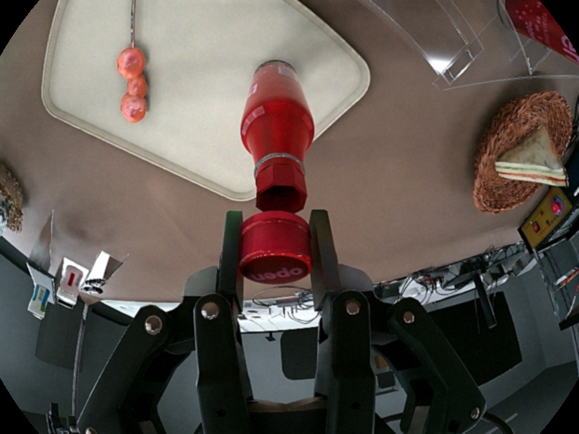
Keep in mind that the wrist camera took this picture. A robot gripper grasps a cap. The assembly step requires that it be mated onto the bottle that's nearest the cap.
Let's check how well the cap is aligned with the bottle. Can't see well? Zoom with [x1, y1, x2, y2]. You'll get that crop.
[220, 140, 370, 290]
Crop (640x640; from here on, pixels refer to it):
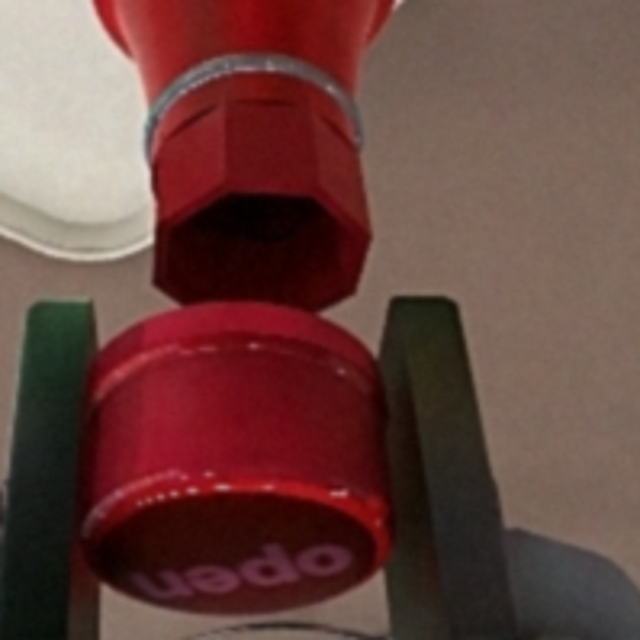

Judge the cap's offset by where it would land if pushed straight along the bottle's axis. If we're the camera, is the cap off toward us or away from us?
away from us

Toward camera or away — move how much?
2.0 mm toward the camera.

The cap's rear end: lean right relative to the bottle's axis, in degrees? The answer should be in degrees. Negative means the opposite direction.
-1

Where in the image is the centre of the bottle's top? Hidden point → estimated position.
(260, 261)

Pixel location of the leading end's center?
(233, 401)

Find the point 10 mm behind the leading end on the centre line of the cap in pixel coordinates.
(235, 490)

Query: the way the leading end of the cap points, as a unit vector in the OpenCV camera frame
[-0.05, -0.77, 0.64]

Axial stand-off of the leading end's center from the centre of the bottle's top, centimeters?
1.63 cm

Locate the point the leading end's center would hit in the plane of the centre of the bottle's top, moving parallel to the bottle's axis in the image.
(230, 275)
